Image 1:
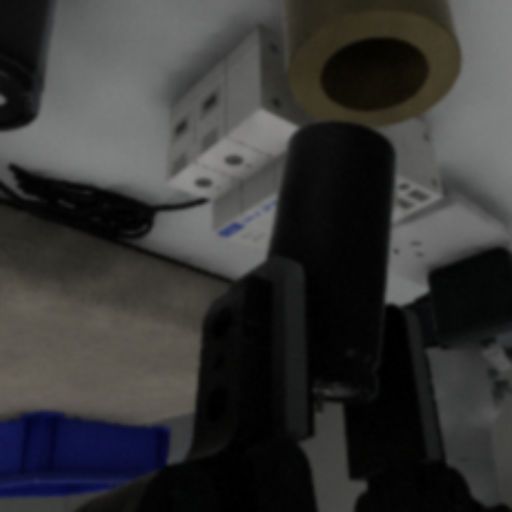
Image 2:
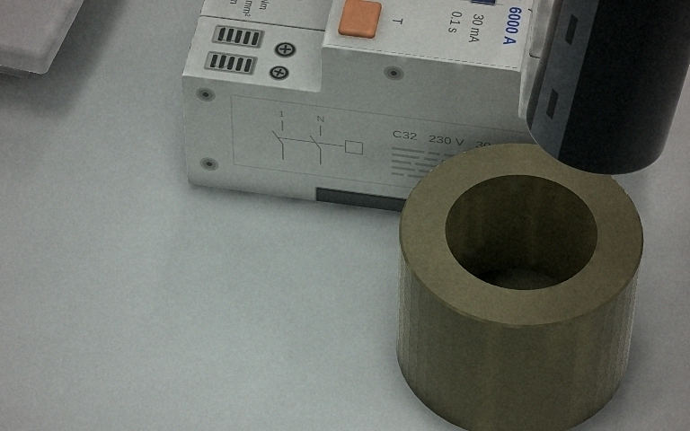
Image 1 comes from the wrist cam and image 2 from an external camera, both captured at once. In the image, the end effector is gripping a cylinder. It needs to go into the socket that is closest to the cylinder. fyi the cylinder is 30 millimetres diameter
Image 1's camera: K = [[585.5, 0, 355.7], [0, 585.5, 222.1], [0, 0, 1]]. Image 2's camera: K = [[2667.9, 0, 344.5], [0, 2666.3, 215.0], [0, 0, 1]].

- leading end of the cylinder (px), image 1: x=342, y=150
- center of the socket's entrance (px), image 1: x=374, y=77
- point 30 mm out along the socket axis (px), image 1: x=386, y=160
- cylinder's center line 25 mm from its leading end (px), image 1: x=331, y=234
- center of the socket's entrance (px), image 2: x=521, y=231
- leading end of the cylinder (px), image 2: x=594, y=131
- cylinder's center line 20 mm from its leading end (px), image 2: x=615, y=56
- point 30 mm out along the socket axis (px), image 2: x=528, y=138
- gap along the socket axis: 30 mm
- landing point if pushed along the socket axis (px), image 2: x=584, y=225
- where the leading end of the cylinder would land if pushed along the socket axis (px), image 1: x=333, y=64
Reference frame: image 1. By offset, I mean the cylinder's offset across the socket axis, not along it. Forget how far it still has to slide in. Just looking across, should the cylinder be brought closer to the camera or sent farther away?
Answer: farther away
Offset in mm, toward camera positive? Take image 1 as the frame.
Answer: 8 mm
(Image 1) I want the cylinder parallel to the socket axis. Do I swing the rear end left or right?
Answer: right
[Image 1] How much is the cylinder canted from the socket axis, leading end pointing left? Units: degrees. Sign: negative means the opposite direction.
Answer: -11
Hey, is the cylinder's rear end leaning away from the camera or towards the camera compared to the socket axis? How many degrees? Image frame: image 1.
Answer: 1 degree away
